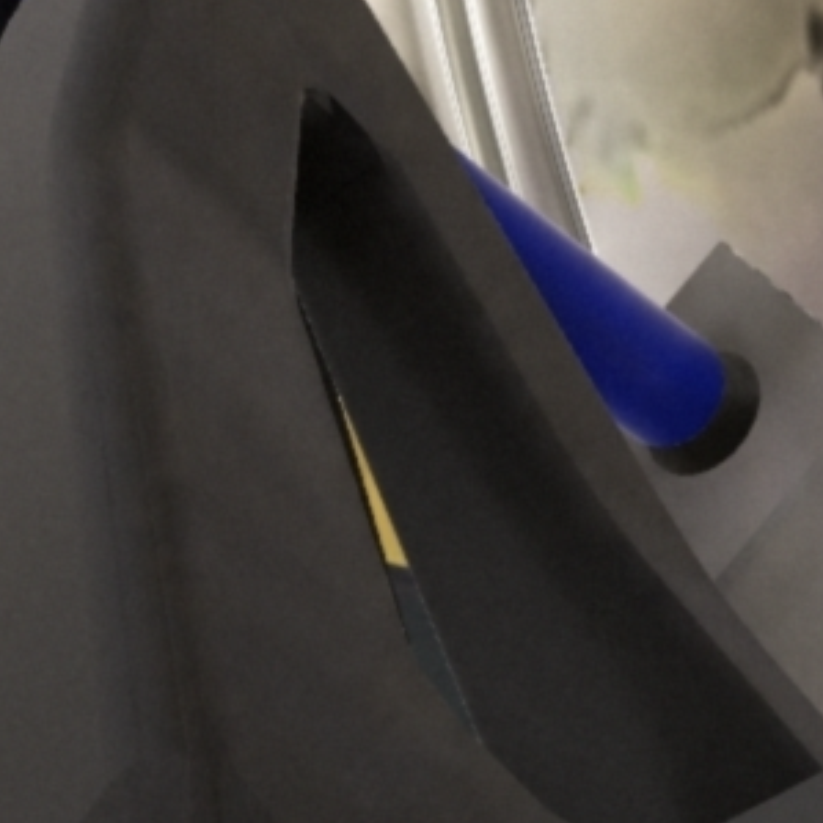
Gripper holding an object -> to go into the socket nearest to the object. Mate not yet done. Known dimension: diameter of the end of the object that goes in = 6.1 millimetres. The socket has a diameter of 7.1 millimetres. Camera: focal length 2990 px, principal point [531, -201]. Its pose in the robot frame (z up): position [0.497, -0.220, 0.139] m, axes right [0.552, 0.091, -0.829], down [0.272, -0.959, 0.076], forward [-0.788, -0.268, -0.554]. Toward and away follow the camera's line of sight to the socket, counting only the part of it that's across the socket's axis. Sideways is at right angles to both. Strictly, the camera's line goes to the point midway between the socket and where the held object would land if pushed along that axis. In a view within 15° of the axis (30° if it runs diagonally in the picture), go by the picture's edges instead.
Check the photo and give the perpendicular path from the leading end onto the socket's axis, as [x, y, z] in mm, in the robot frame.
[0.3, 0.1, 0.0]
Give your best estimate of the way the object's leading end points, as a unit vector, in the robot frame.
[-0.02, -0.62, -0.78]
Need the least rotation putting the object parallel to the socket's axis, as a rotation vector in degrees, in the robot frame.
[-2, -2, 2]
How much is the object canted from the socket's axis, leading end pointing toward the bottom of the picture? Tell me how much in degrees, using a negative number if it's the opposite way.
-2
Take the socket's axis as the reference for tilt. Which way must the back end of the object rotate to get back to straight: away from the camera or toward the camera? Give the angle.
Away from the camera, 3°
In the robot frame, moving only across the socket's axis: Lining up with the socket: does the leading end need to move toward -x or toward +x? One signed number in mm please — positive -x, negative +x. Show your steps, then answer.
Move toward the bottom of the picture ≈ -0.1 mm, along [-0.05, -0.76, 0.65]
Move further from the camera ≈ -0.3 mm, along [-1.00, 0.02, -0.05]
x: -0.1 × -0.05 + -0.3 × -1.0 = 0.3 mm
Final answer: -0.3
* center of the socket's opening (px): [702, 412]
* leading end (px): [678, 395]
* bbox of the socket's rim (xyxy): [646, 351, 759, 475]
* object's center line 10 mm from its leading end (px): [568, 313]
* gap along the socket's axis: 1.8 mm
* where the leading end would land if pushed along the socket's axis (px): [698, 411]
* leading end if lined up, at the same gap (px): [683, 396]
